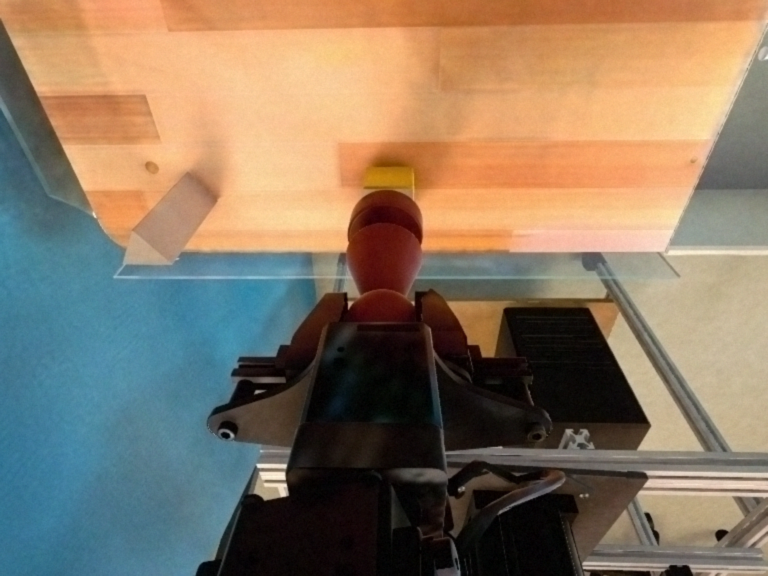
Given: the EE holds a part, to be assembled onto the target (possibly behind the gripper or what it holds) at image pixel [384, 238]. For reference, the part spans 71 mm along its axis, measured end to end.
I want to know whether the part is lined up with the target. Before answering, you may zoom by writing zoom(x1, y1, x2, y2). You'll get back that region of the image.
zoom(280, 170, 480, 370)
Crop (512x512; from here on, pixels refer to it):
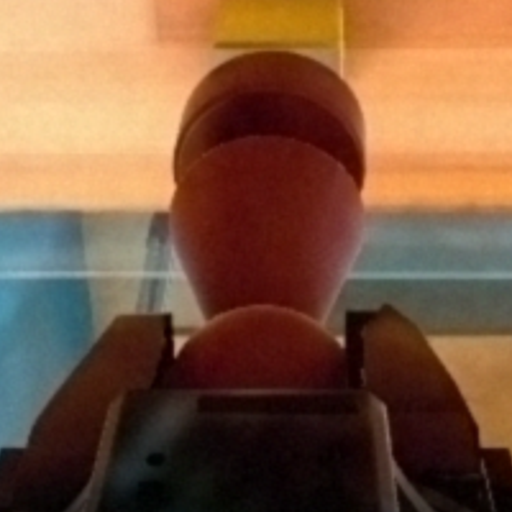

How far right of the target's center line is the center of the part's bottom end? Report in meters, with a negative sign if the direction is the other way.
0.0002

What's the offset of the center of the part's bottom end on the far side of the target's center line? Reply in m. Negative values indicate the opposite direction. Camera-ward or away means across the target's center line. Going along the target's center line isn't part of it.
0.0002

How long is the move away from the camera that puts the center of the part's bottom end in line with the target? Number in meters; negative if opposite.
-0.0002

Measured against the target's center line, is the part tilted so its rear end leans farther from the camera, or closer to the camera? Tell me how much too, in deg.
2° closer

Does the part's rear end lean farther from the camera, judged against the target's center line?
No

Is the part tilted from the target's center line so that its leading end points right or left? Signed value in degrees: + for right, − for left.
-1
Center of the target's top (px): (268, 175)
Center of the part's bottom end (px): (267, 221)
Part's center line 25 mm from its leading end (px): (264, 295)
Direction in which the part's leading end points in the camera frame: [0.02, -0.59, 0.81]
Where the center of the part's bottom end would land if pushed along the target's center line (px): (269, 176)
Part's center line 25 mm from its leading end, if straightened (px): (262, 298)
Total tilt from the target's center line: 2°
